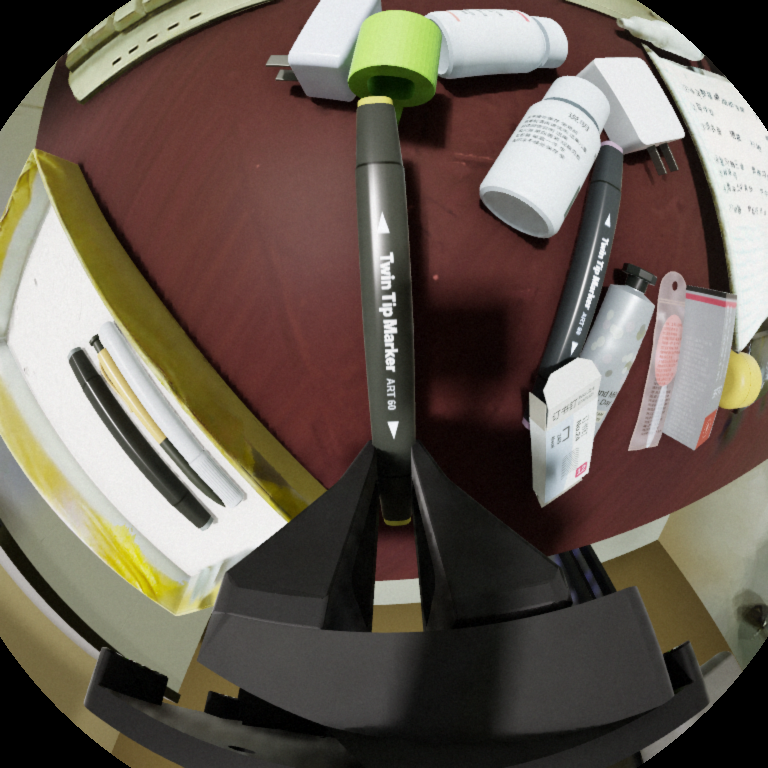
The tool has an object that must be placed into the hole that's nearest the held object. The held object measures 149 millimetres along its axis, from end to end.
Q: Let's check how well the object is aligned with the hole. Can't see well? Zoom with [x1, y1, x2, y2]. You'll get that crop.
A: [240, 30, 460, 250]
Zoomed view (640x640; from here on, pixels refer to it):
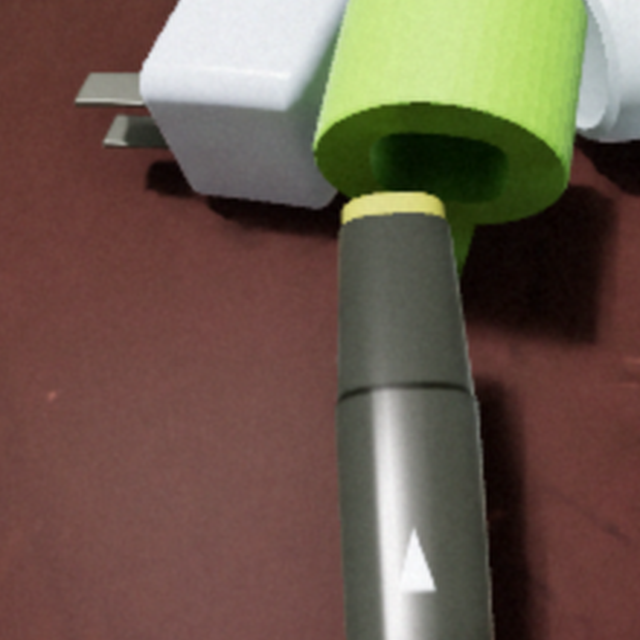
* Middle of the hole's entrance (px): [439, 169]
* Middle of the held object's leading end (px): [393, 214]
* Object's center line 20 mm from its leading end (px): [403, 364]
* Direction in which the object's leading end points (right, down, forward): [-0.06, -0.95, -0.32]
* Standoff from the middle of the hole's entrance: 9.6 mm
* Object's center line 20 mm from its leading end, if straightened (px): [367, 365]
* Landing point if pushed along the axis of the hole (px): [405, 150]

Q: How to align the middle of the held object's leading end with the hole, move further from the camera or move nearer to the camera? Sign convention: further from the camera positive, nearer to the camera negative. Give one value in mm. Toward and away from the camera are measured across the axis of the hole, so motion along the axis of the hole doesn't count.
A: 3.3
